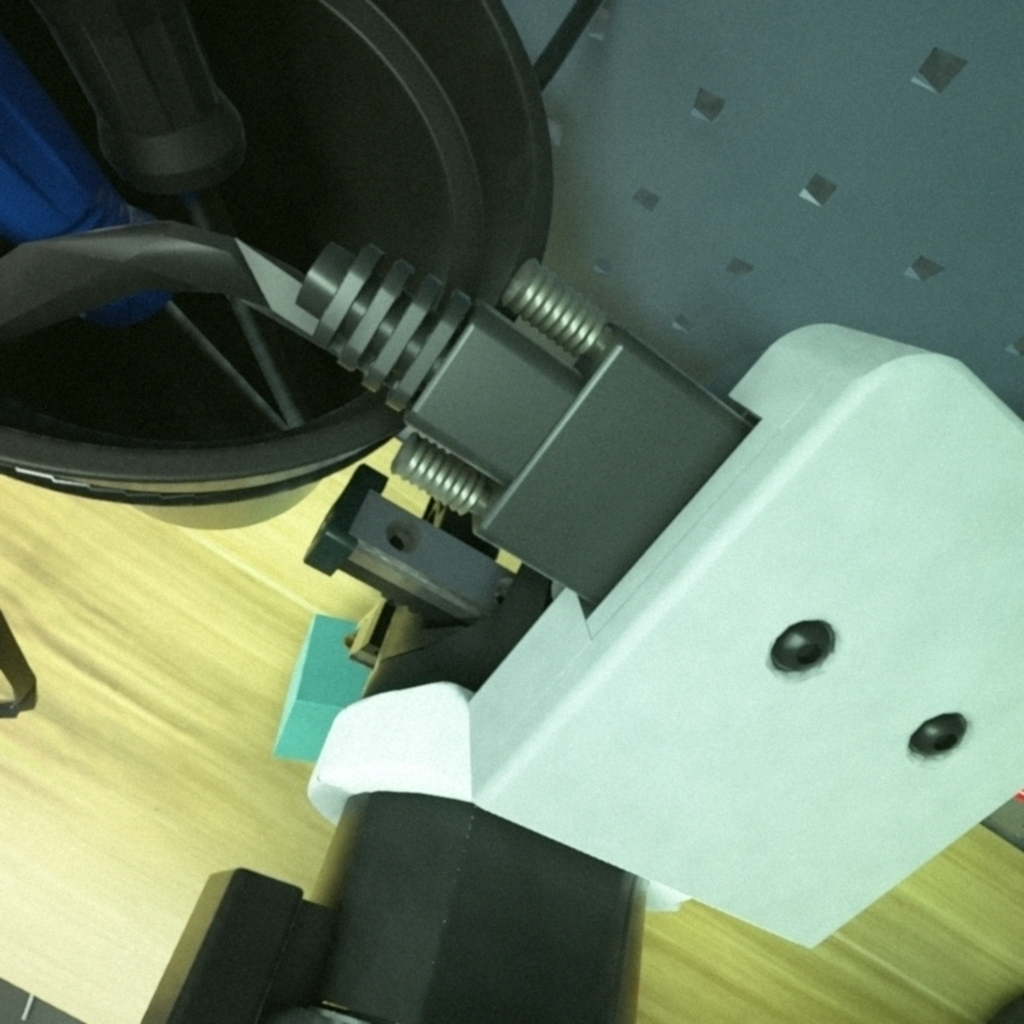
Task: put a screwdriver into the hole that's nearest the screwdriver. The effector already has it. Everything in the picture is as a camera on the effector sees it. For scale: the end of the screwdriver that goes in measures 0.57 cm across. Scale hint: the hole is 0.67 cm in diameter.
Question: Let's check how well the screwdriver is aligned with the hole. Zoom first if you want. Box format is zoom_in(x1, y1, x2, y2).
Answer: zoom_in(300, 590, 400, 690)
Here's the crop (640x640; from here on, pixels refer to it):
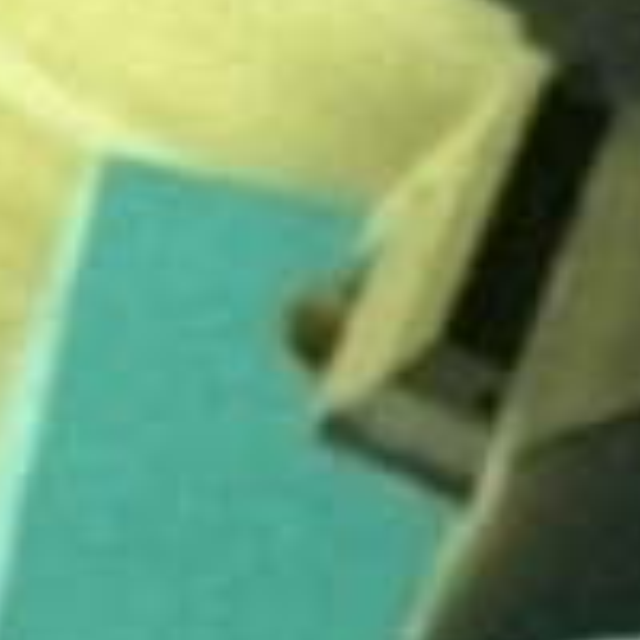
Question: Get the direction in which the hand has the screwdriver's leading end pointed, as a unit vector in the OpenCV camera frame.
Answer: [-0.58, 0.51, 0.64]
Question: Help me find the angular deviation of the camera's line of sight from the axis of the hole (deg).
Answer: 34
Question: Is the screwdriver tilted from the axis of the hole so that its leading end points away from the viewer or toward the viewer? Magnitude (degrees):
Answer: Hard to tell from this view: probably between 2° toward and 29° away. I'd look again from closer, or from another side.
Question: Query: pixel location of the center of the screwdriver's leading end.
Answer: [348, 292]
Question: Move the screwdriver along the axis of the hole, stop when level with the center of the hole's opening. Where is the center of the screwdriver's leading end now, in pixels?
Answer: [333, 324]
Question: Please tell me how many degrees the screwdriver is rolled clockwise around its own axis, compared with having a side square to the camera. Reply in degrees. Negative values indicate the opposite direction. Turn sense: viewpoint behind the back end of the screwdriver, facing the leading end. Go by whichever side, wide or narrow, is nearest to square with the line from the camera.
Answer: -25
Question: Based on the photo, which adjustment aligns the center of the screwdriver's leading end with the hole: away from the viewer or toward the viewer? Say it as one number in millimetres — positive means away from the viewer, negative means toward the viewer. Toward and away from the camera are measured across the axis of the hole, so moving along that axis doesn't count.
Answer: -0.5
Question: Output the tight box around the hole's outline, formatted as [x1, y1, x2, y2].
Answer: [285, 288, 386, 377]
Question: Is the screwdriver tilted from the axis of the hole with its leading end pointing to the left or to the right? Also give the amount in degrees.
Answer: Hard to tell from this view: probably between 25° left and 6° right. I'd look again from closer, or from another side.
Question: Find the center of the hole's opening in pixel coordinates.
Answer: [336, 332]
